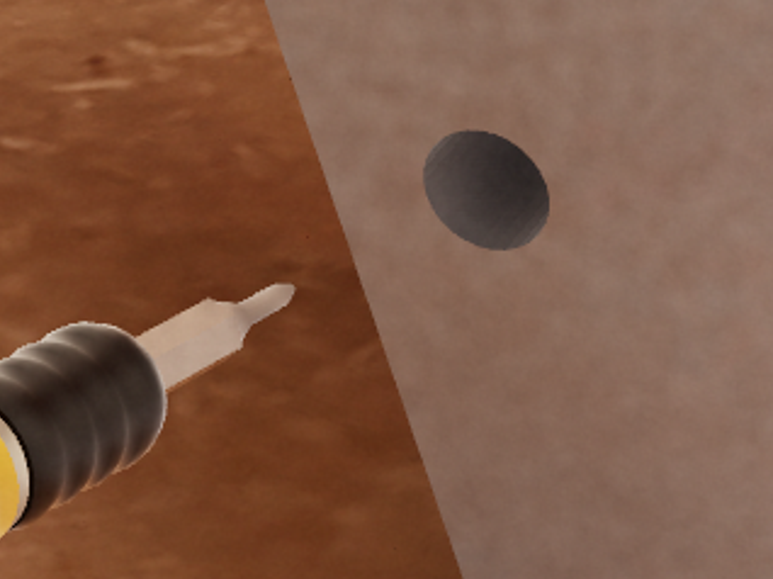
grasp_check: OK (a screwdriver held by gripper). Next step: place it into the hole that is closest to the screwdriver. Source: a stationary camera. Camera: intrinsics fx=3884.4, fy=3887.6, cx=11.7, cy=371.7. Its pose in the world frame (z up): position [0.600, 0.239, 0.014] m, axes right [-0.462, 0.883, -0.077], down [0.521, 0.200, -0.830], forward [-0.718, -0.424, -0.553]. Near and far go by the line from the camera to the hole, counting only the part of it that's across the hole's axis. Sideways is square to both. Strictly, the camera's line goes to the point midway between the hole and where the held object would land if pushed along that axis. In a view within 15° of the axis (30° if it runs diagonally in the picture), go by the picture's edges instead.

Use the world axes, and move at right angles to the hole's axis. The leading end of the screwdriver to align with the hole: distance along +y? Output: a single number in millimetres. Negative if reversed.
5

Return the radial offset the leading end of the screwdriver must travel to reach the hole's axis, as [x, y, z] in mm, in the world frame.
[0.2, 5.4, -2.5]

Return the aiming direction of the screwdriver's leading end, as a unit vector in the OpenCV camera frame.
[0.62, -0.33, 0.71]

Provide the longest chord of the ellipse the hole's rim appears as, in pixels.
137 px

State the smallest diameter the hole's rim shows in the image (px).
107 px

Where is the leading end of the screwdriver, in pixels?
[292, 288]

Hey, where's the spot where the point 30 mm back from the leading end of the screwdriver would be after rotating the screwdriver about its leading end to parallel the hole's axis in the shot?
[84, 522]

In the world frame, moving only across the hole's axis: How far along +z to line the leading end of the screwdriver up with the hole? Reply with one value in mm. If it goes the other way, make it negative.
-2

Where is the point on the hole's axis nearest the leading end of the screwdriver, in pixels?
[364, 334]

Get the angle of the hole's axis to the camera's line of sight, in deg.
39°

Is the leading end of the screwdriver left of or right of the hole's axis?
Left

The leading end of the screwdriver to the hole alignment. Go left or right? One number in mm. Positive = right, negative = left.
6

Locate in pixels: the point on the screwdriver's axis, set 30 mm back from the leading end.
[22, 436]

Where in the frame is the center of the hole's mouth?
[485, 190]

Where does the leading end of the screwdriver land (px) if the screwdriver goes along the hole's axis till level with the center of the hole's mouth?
[416, 146]

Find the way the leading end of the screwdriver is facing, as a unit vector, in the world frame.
[-0.97, 0.18, -0.16]

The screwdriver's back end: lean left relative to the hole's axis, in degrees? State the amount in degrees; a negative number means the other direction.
13

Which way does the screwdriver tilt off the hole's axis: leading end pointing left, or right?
Right

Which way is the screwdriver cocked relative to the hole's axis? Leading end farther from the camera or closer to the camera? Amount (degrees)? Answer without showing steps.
Farther, 3°

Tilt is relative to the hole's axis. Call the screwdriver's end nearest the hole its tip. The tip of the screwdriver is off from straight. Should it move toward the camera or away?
toward
